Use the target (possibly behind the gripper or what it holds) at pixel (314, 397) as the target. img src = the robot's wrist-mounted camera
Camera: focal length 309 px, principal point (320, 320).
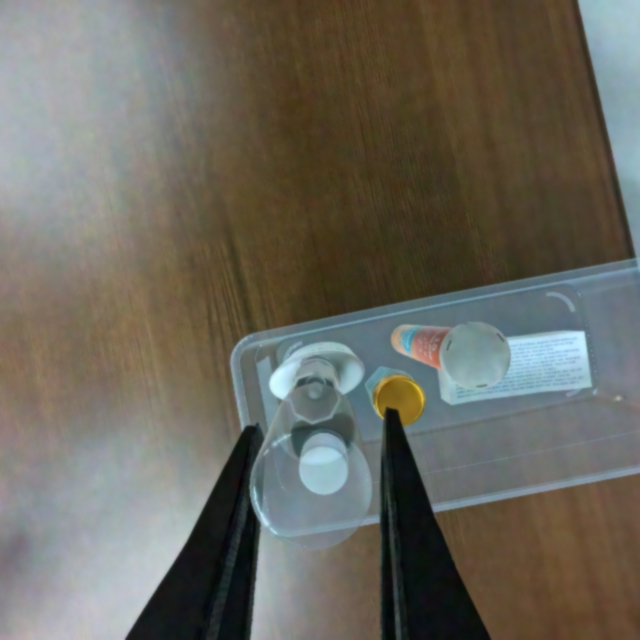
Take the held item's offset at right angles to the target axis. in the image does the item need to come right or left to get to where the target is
left

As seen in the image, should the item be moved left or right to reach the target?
Left

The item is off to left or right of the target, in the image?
Right

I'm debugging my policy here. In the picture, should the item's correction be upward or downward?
Upward
